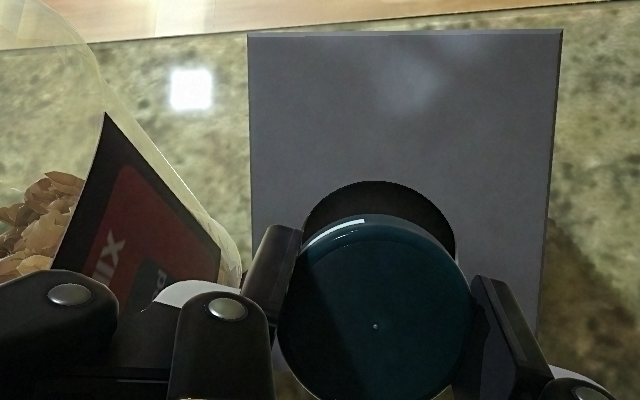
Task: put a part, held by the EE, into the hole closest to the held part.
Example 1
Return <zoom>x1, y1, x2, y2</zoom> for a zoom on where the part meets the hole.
<zoom>230, 90, 540, 400</zoom>
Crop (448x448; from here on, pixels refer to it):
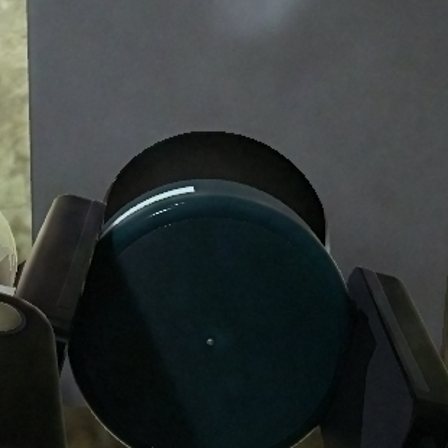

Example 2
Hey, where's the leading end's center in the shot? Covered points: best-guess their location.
[204, 306]

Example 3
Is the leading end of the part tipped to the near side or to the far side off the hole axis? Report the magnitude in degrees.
3 degrees to the far side

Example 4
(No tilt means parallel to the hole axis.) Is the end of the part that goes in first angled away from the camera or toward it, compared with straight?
away

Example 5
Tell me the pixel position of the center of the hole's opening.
[210, 246]

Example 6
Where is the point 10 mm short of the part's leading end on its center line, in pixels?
[208, 330]

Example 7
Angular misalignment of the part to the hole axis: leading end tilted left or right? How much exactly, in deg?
6 degrees left

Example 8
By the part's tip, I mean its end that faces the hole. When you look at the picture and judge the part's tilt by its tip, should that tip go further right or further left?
The tip should go further right.

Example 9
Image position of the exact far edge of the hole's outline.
[193, 353]

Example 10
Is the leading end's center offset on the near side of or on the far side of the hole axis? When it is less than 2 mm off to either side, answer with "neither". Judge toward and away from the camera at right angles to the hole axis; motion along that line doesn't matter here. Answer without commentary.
neither

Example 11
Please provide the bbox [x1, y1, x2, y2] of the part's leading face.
[74, 178, 336, 428]

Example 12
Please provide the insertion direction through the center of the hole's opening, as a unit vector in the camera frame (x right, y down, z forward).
[0.15, -0.20, 0.97]

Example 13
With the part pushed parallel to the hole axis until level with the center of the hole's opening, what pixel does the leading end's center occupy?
[213, 249]

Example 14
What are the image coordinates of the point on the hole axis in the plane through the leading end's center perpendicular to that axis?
[200, 302]

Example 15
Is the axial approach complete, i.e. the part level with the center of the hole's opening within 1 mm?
No

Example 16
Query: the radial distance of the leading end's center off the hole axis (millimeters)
0.8
